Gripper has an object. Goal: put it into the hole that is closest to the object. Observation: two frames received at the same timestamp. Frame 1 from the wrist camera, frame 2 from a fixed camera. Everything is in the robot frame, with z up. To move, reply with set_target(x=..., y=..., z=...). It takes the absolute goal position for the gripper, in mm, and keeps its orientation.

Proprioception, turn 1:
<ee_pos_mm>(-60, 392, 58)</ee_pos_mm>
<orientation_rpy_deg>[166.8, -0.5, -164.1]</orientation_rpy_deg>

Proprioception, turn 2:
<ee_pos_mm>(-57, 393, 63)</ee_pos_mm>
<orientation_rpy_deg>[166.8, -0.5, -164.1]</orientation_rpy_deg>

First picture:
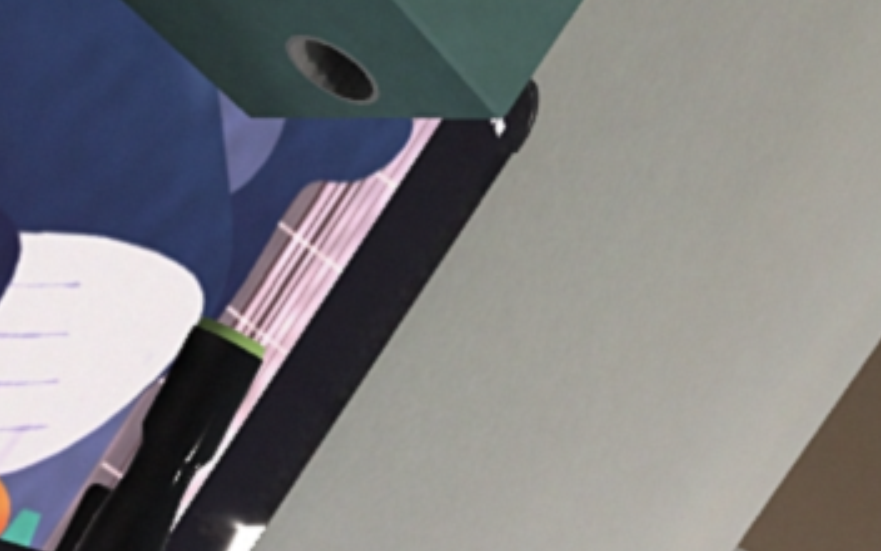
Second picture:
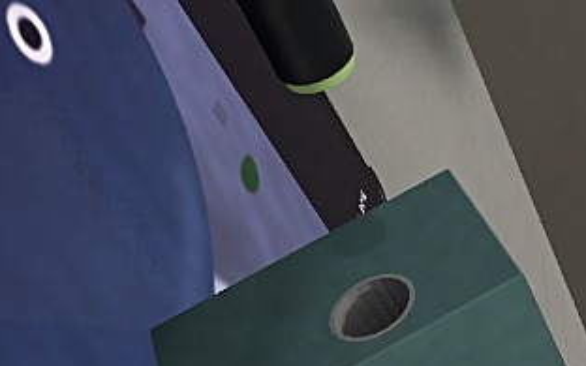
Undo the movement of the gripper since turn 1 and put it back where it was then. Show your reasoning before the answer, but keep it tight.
Now at (-57, 393, 63)
Move by (-3, -1, -5)
x: -57 - 3 = -60
y: 393 - 1 = 392
z: 63 - 5 = 58
Final answer: set_target(x=-60, y=392, z=58)
